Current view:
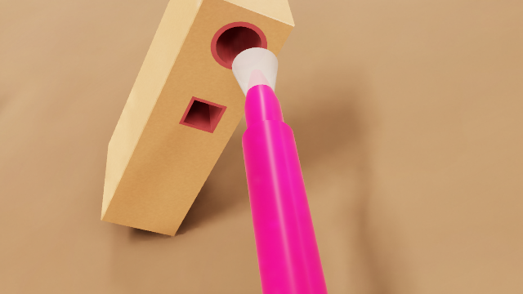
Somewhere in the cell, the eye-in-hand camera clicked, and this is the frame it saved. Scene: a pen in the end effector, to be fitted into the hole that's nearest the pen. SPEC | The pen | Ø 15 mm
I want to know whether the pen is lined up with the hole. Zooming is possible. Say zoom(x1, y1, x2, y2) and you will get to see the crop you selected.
zoom(120, 0, 360, 240)
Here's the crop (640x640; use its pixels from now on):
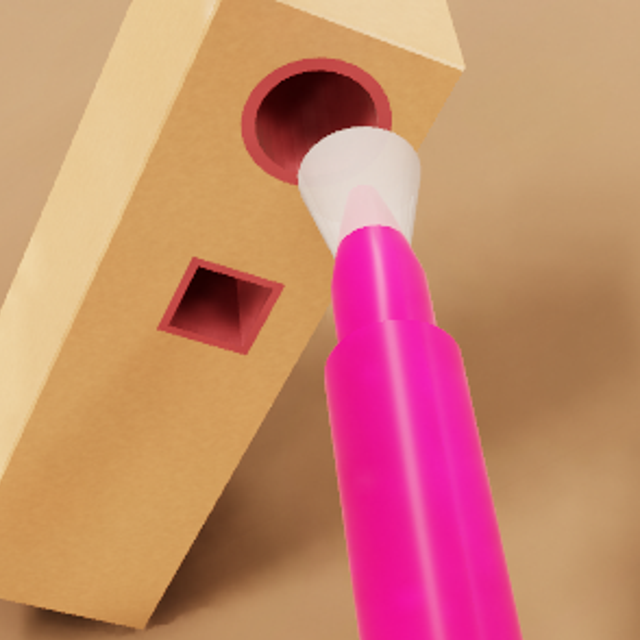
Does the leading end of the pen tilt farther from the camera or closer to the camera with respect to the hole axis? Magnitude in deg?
closer, 4.2°
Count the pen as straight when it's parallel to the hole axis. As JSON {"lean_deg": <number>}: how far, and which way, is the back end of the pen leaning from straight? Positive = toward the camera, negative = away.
{"lean_deg": -4.2}
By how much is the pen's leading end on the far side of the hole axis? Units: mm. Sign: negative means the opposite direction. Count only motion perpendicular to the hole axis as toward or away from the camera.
-1.9
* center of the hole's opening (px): (316, 124)
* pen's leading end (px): (357, 166)
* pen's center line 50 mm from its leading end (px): (411, 474)
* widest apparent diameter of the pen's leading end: 115 px
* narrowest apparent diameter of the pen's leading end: 90 px
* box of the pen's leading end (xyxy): [300, 120, 414, 211]
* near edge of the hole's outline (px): (307, 71)
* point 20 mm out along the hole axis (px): (331, 215)
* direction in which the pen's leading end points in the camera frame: [-0.12, -0.72, 0.69]
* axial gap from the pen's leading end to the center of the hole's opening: 13.7 mm
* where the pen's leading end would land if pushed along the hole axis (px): (346, 106)
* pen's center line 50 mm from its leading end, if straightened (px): (410, 449)
